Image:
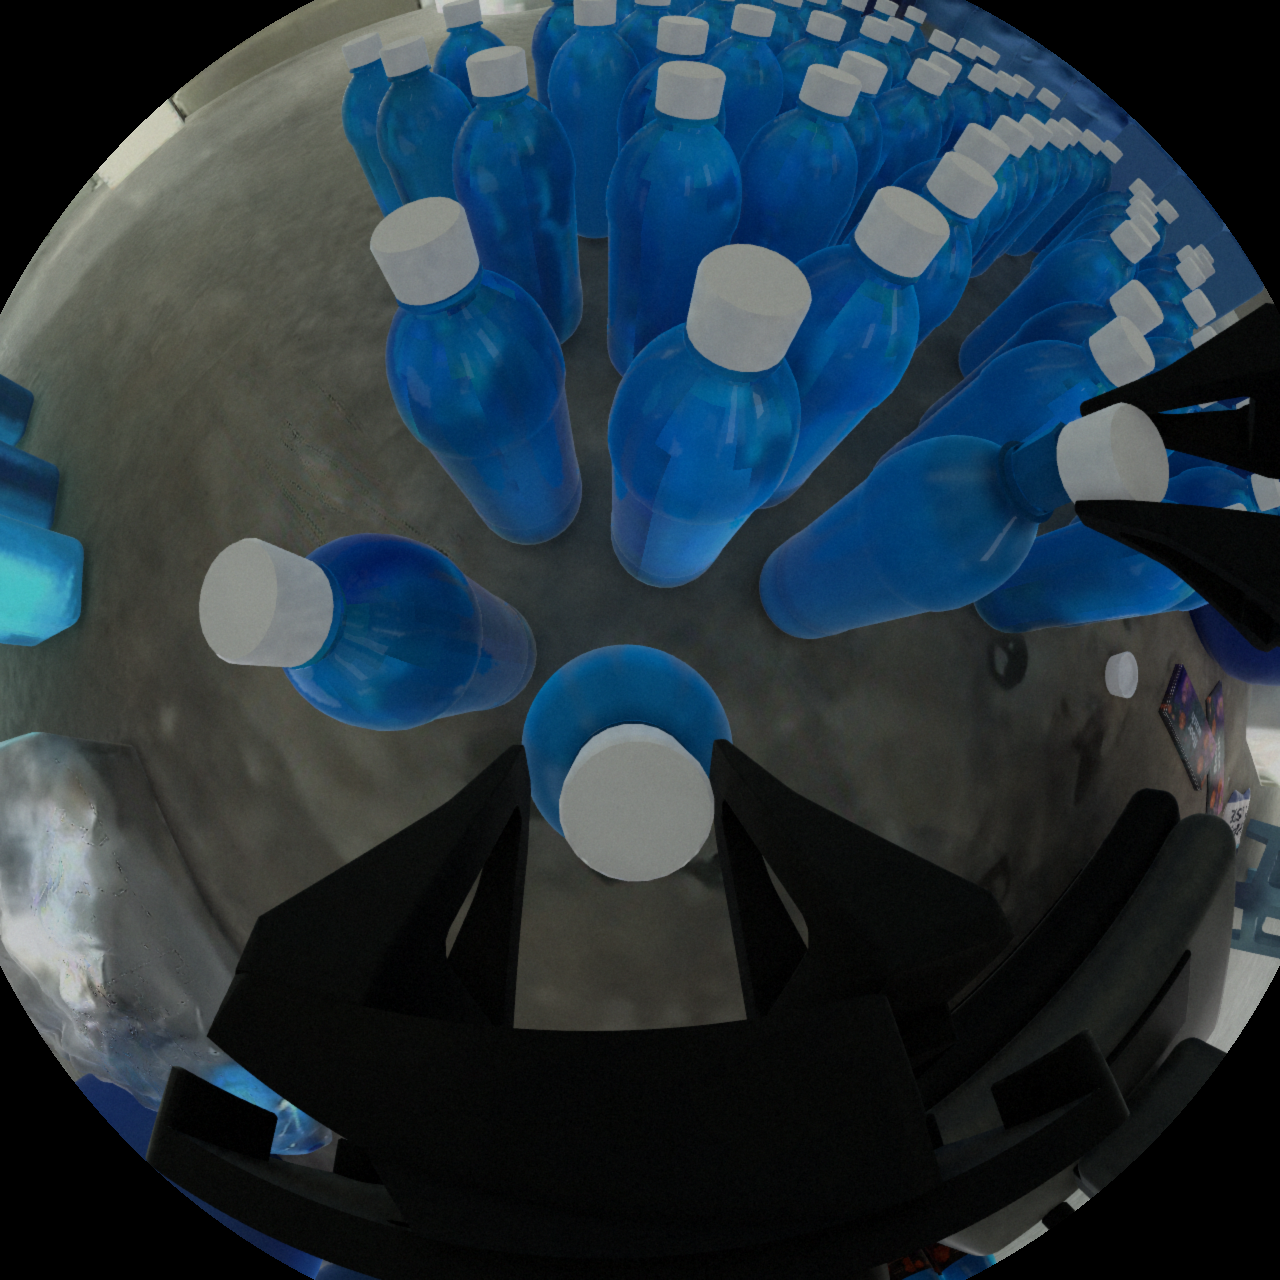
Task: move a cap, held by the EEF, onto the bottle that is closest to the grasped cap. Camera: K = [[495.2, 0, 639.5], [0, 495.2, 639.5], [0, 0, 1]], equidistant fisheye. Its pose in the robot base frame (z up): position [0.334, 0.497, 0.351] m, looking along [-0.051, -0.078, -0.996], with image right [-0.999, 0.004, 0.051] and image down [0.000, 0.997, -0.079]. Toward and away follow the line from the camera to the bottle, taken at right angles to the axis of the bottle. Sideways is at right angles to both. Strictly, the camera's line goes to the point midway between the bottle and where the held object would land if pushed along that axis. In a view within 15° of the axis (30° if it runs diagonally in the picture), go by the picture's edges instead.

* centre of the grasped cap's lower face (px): [1090, 468]
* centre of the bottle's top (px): [1075, 457]
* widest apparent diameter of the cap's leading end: 100 px
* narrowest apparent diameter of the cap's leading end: 59 px
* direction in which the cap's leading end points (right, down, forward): [0.13, -0.12, 0.98]
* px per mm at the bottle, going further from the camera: 1.4
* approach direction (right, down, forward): [-0.05, 0.08, 1.00]
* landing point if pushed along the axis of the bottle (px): [1075, 475]
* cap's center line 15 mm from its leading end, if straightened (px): [1124, 452]

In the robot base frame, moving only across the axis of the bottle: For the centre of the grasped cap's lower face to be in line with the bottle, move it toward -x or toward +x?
-x

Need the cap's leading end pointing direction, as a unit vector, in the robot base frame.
[-0.18, -0.20, -0.96]

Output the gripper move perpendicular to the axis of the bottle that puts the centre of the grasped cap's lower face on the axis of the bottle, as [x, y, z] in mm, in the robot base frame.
[-2.9, -6.9, 0.0]

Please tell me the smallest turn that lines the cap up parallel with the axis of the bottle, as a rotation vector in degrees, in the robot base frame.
[12, -10, 0]

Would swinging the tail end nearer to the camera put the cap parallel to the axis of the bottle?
no

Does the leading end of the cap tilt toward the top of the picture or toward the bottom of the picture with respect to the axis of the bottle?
up

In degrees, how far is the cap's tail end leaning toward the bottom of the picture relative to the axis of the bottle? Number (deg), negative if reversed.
6

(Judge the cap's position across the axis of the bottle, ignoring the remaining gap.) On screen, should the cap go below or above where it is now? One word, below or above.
above

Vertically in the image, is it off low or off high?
Low

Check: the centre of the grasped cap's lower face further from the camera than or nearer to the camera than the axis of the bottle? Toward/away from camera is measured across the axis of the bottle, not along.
nearer

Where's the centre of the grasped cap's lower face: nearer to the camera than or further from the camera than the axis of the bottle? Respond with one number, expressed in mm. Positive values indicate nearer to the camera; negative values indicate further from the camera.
5.4
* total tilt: 16°
